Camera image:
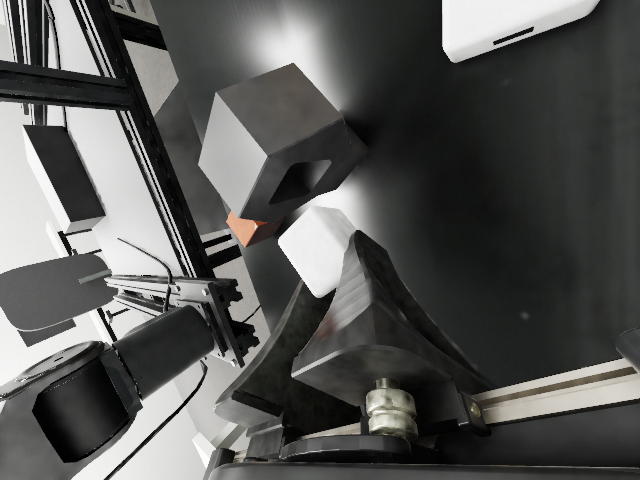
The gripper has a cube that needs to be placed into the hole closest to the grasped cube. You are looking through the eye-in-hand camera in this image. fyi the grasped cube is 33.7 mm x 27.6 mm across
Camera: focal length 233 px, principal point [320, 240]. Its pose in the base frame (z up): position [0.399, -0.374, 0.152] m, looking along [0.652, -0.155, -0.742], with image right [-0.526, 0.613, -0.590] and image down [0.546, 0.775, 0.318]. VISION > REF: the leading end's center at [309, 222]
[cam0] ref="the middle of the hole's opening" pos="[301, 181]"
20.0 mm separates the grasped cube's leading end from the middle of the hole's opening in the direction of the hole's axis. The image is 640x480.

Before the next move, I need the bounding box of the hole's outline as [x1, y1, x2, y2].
[266, 158, 334, 206]
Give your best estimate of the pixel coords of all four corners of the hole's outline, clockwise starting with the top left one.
[291, 163], [334, 158], [308, 194], [266, 206]
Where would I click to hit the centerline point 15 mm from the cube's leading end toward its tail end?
[326, 245]
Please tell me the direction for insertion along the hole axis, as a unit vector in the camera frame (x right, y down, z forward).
[-0.61, -0.77, 0.16]
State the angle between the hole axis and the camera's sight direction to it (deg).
67
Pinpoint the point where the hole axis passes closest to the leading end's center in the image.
[324, 210]
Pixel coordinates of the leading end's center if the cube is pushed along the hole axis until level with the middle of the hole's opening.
[286, 193]
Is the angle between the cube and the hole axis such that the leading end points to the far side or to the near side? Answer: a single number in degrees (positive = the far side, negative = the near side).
4
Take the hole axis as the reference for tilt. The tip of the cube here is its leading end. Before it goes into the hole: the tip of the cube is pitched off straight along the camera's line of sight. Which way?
Away from the lens
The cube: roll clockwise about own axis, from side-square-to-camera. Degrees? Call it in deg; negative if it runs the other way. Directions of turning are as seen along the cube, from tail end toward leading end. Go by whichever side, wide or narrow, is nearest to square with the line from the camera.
-23
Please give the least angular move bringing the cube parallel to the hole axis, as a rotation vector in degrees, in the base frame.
[-4, 0, -1]
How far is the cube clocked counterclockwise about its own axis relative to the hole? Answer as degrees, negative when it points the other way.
-18
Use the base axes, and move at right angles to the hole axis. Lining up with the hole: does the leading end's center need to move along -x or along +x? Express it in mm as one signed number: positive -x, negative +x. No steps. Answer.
8
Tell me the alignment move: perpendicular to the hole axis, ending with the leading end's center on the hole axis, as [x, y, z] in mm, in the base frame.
[-7.9, 0.0, -6.7]
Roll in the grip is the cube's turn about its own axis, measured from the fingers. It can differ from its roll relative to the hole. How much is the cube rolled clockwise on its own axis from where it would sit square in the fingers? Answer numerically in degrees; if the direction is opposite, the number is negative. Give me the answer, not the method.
9
